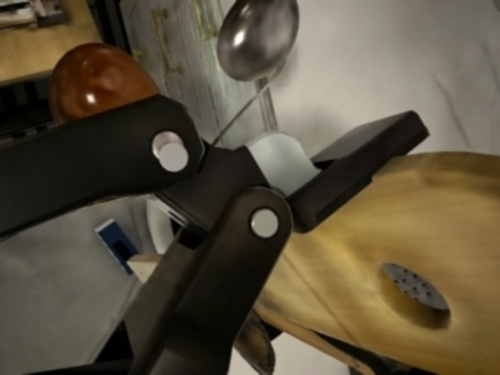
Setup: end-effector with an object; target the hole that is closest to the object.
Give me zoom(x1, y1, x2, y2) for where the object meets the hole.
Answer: zoom(70, 220, 170, 320)
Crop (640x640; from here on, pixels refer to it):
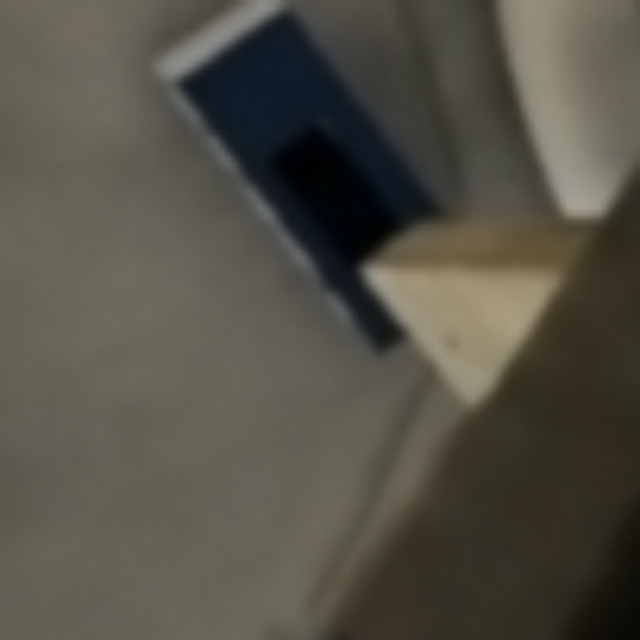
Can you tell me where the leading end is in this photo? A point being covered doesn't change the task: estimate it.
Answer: (442, 318)
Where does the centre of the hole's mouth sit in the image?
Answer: (343, 202)
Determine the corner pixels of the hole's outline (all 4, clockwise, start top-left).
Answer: (266, 159), (325, 118), (419, 243), (362, 285)
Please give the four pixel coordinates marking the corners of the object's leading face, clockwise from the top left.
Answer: (358, 273), (414, 228), (523, 363), (469, 409)
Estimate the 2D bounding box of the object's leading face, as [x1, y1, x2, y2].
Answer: [358, 228, 523, 409]
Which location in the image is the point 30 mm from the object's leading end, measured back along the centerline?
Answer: (506, 318)
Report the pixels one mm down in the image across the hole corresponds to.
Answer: 5.9
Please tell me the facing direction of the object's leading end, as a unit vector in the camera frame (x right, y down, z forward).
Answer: [-0.49, 0.18, 0.85]
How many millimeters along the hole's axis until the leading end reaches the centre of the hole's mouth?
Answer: Hard to tell from nearly end-on: about 81 to 127 mm. A look from the side would help.
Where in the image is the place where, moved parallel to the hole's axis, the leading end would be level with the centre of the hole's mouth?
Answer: (310, 197)
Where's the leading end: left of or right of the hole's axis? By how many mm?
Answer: Left, 5.4 mm
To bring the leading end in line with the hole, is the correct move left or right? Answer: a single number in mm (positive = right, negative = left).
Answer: 5.4
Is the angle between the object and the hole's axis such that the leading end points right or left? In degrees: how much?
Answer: Left, 4°
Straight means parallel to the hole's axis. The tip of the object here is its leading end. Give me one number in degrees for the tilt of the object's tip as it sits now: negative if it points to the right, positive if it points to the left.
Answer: +4°
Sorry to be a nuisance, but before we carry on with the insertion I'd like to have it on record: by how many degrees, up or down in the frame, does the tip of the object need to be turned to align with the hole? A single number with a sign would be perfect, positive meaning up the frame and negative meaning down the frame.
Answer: +9°
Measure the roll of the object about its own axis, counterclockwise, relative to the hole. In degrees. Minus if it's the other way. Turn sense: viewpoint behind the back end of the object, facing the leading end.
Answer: 1
